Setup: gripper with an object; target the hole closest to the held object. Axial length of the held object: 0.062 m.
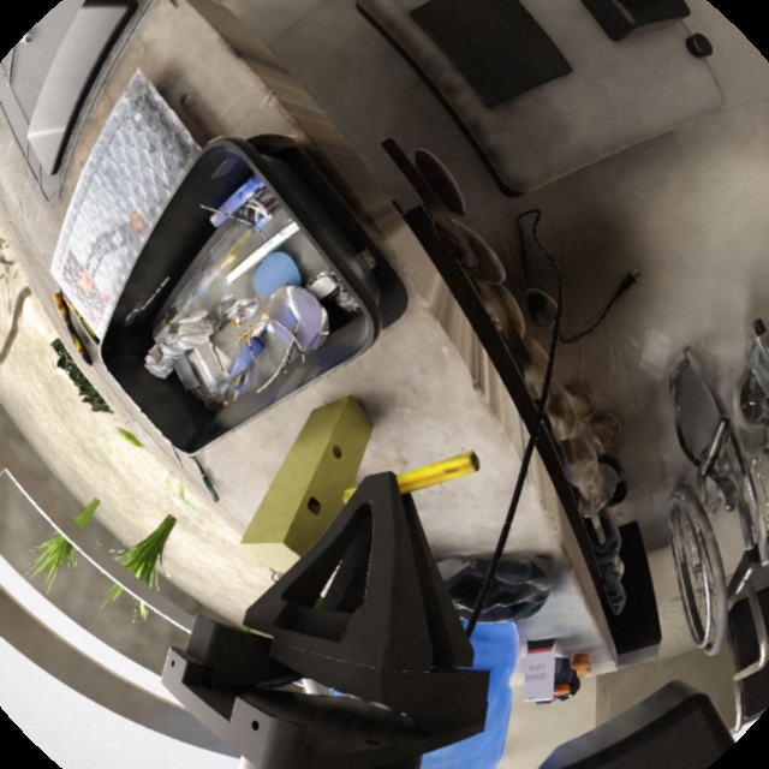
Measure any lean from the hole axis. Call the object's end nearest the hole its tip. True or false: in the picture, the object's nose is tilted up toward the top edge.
False
